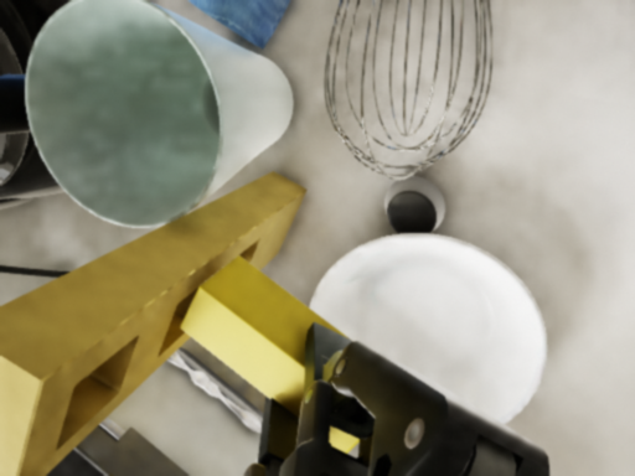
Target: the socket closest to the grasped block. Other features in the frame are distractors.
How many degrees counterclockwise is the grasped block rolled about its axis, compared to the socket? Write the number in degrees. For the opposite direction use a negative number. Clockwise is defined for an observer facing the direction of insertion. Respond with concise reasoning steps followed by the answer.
Across its leading end, its midline runs from (188, 307) to (228, 274)
Matched to the socket, that would run from (190, 303) to (226, 278)
So it's rolled about 9° counterclockwise
So: 9
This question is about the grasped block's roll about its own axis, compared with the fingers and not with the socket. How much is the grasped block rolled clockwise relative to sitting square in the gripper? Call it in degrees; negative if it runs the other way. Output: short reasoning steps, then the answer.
Across its leading end, its midline runs from (188, 307) to (228, 274)
Square in the fingers, that would run from (191, 301) to (224, 280)
So it's rolled about 14° counterclockwise
So: -14
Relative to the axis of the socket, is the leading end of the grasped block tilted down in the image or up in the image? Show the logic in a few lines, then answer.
Leading end at (209, 290)
30 mm back along its center line: (267, 334)
If it were straight, that would be at (272, 326)
The difference has a component of 9.6 px down in the image
At about 2.53 px/mm, that's 9.6 / 2.53 = 3.8 mm
Its rear end leans asin(3.8 / 30) = 7° that way, so its leading end points up in the image
So: Up
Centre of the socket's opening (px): (186, 314)
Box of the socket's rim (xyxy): [156, 274, 214, 358]
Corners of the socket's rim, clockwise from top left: (177, 303), (214, 274), (194, 324), (156, 358)
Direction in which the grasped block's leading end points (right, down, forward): [-0.80, -0.59, 0.11]
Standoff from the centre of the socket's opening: 3.5 mm
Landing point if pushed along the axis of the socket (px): (202, 286)
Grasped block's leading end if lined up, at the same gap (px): (193, 319)
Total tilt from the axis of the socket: 7°
